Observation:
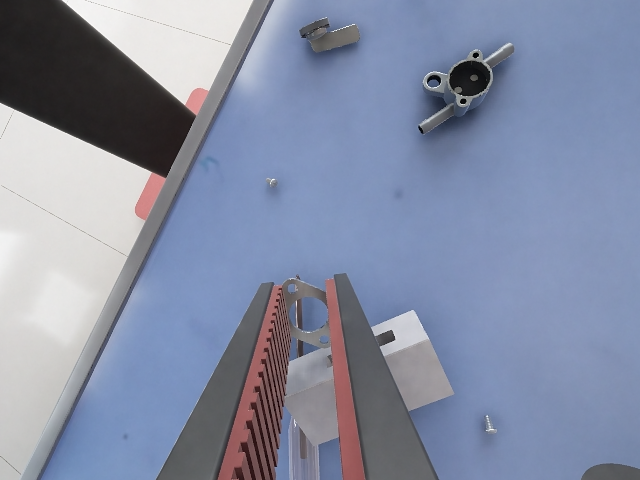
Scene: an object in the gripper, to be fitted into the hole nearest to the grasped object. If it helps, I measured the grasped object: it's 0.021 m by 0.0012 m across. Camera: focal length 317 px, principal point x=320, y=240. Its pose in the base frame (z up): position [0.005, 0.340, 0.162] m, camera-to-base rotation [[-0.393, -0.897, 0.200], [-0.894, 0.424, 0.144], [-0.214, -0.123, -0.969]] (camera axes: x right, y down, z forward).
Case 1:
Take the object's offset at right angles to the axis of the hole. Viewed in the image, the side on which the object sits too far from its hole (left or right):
Left
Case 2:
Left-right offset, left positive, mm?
9 mm
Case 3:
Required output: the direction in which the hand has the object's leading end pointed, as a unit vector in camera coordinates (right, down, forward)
[0.48, 0.84, 0.25]
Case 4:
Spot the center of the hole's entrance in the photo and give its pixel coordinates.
x=359, y=348
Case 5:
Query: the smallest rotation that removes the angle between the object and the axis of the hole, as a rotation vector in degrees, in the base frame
[1, -3, -2]
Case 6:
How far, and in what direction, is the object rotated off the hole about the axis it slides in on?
2.3 degrees counterclockwise
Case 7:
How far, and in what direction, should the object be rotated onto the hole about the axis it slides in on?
2.3 degrees clockwise
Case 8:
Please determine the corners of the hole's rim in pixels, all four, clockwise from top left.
x=326, y=356, x=392, y=329, x=396, y=340, x=326, y=368
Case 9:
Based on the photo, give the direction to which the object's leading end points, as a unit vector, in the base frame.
[-0.89, -0.04, -0.45]
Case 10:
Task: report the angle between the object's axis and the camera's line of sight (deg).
58.7
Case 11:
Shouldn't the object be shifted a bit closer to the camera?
Yes
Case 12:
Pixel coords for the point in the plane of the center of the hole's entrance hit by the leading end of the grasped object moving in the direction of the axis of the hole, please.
x=332, y=352
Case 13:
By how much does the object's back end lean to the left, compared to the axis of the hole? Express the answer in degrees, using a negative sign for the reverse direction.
1.2
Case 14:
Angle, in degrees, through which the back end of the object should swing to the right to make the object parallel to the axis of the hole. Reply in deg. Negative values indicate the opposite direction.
1.2
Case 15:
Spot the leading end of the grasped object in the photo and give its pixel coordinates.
x=329, y=346
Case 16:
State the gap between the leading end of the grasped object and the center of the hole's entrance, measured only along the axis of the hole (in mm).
3
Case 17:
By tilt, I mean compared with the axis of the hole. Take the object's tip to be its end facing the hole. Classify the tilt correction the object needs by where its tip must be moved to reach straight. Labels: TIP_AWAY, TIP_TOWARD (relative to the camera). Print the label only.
TIP_AWAY
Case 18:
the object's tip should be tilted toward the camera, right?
no
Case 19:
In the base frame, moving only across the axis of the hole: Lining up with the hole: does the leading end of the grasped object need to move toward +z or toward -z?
+z
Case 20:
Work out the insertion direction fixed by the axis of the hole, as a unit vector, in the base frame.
[-0.87, 0.00, -0.50]
